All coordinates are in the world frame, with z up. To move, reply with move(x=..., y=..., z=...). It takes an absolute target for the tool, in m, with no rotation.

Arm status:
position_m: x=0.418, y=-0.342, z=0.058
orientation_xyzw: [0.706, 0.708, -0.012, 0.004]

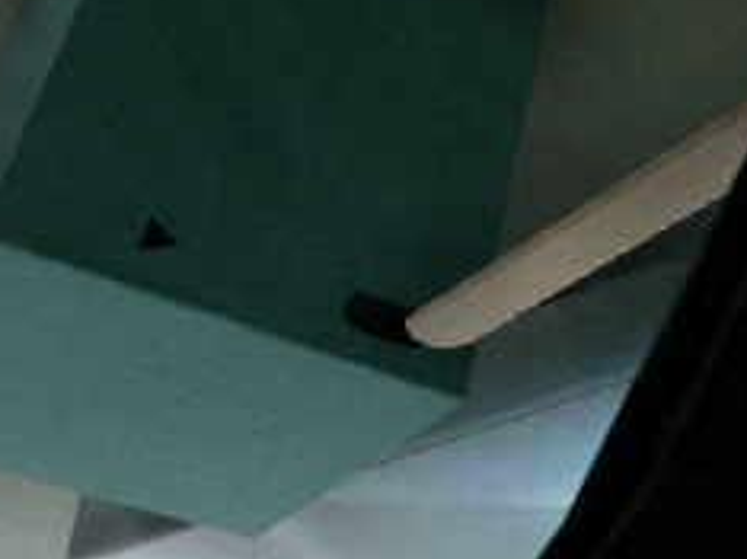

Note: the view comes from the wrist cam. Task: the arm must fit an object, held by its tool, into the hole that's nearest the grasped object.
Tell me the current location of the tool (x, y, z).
x=0.418, y=-0.342, z=0.058
